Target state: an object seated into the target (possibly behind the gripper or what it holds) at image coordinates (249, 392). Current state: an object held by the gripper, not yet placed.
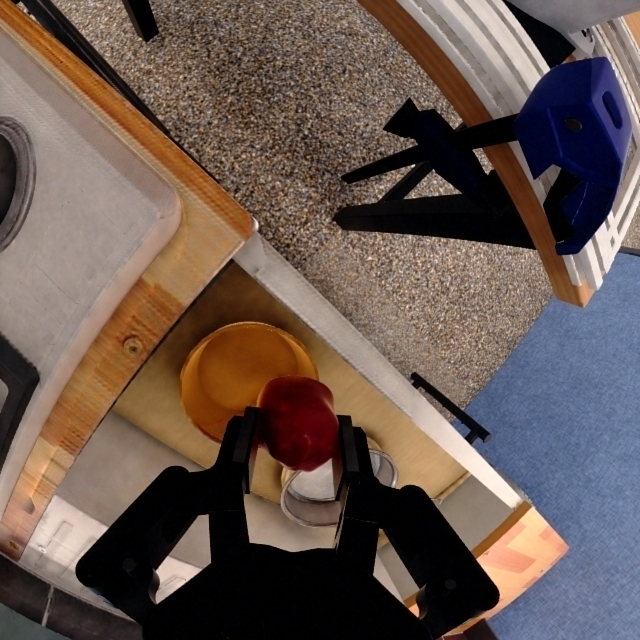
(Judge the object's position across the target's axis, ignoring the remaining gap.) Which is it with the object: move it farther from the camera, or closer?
Move it closer to the camera, 5 mm.
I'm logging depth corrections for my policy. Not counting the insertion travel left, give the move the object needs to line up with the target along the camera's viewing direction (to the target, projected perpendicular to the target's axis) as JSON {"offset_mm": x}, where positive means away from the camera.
{"offset_mm": -5}
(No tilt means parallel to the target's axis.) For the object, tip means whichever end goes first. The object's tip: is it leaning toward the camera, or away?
toward
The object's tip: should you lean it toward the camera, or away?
away
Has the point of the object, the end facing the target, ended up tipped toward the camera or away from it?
Toward the camera
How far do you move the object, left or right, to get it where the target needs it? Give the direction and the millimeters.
22 mm left
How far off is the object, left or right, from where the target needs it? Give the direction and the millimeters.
22 mm right
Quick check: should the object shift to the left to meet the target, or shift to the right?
It should shift to the left.
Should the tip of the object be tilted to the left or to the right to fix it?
The tip should be tilted to the left.
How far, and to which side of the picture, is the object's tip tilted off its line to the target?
5.4° to the right
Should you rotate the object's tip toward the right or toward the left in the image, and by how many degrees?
Toward the left, 5.4°
